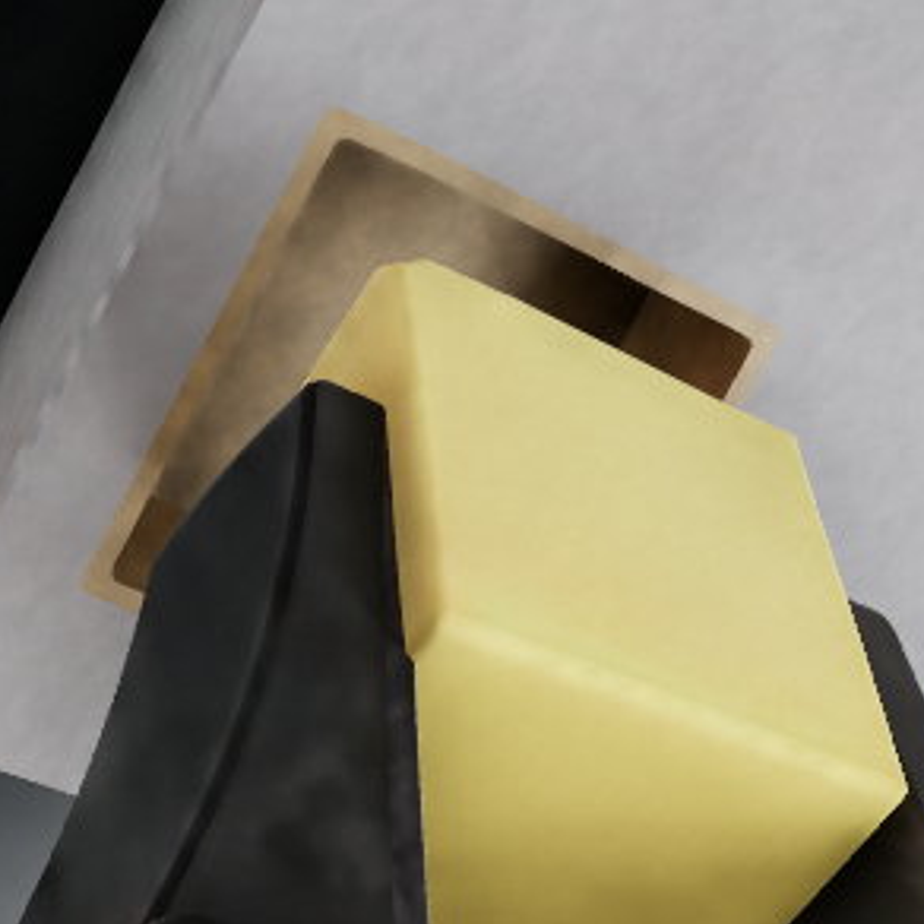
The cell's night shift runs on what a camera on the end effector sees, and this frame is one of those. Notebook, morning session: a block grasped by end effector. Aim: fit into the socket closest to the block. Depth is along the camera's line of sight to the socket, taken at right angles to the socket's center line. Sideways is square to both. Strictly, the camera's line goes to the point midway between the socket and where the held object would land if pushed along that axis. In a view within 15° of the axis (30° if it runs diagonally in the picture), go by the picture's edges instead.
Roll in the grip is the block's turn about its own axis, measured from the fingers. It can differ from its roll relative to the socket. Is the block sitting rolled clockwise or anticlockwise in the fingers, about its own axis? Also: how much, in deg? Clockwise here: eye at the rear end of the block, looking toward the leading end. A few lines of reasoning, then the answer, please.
Across its leading end, its midline runs from [265, 425] to [669, 592]
Square in the fingers, that would run from [267, 422] to [667, 595]
So it's rolled about 1° anticlockwise
So: anticlockwise, 1 degree

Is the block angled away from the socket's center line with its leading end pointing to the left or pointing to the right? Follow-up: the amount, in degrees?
right, 13 degrees

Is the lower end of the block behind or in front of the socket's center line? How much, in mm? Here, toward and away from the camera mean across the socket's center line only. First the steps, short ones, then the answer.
Leading end at [475, 512], socket at [437, 459]
Gap along the axis ≈ 11.9 mm
Pushed straight in, it lands at [438, 447]
Its miss has a component of 10.2 px toward the viewer
Scale that way ≈ 11.58 px/mm
Offset = 10.2 / 11.58 = 0.9 mm
So: in front, 0.9 mm

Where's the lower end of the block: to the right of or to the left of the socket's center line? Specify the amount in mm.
right, 0.5 mm

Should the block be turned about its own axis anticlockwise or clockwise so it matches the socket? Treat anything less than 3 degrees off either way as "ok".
ok

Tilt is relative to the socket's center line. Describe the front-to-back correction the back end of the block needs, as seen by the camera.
Leaning toward the camera

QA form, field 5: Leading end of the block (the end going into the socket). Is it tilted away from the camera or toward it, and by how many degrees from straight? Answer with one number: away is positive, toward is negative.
-10°

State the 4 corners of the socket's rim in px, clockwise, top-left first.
[340, 132], [764, 335], [523, 746], [98, 587]

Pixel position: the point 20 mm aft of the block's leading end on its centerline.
[506, 708]

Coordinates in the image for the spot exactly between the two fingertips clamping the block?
[526, 582]

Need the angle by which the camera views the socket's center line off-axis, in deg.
27 degrees

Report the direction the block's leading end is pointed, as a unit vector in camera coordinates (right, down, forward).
[-0.12, -0.59, 0.80]

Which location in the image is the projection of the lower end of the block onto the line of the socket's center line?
[475, 524]

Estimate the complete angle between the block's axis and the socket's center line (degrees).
16 degrees
